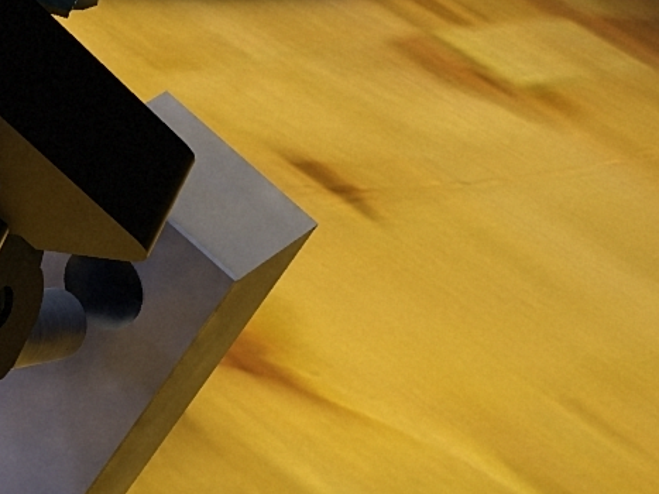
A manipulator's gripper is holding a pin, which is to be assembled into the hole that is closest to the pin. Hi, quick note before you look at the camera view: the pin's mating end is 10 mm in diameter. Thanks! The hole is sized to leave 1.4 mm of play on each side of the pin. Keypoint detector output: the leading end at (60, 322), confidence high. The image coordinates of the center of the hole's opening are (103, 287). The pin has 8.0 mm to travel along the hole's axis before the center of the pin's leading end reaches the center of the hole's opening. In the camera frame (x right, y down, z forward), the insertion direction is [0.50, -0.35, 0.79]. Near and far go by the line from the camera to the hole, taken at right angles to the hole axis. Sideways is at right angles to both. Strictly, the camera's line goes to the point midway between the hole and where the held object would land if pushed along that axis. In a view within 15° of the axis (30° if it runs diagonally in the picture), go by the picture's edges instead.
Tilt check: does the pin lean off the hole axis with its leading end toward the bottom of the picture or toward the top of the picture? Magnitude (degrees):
down, 11°

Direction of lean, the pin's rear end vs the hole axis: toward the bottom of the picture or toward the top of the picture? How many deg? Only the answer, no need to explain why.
up, 11°

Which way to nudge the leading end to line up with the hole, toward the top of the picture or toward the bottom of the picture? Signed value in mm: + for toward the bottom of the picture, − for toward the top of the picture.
-1

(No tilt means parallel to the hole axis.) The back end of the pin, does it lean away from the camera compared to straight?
No

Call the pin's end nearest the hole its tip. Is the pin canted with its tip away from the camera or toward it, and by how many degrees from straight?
Tip away from the camera, 11°

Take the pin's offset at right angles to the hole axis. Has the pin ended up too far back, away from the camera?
Yes

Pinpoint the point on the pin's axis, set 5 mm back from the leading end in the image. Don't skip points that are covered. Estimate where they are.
(42, 325)

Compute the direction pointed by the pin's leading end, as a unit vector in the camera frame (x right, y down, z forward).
[0.46, -0.09, 0.88]

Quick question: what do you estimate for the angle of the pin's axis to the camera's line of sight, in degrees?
29°

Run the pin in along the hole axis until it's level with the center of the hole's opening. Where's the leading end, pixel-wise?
(89, 303)

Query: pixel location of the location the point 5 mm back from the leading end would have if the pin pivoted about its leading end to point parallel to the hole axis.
(41, 335)

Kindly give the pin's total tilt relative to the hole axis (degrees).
16°
